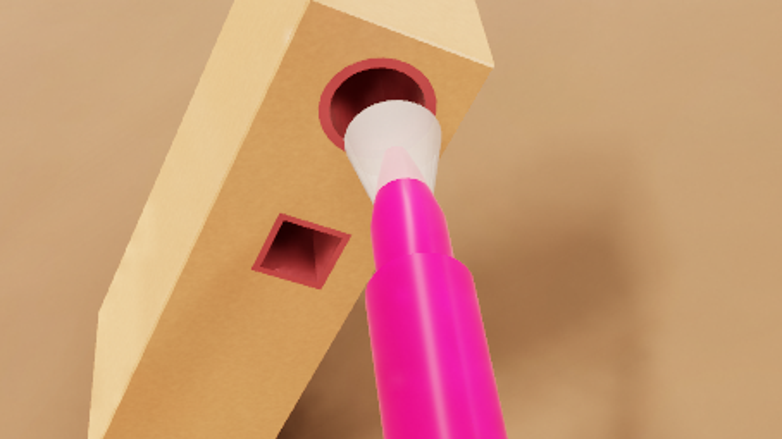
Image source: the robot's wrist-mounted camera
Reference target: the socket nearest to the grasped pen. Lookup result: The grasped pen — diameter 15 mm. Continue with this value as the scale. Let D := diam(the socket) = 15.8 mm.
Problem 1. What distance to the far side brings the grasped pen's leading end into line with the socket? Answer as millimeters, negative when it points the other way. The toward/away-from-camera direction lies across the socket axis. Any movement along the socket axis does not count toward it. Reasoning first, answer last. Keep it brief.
Leading end at (391, 131), socket at (377, 109)
Gap along the axis ≈ 13.7 mm
Pushed straight in, it lands at (382, 83)
Its miss has a component of 24.4 px to the near side
Scale that way ≈ 5.2 px/mm
Offset = 24.4 / 5.2 = 4.7 mm
So: +4.7

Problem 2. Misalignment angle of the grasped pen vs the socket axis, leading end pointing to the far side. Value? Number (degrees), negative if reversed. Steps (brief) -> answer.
If it were straight, the grasped pen would be seen about 35° from end-on
It's seen about 39° from end-on
Its tail end leans 39 - 35 = 4° to the far side, so its leading end points to the near side
So: -4
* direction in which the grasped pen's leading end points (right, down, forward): [-0.12, -0.72, 0.69]
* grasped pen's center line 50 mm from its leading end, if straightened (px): (433, 355)
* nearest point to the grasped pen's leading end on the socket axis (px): (386, 158)
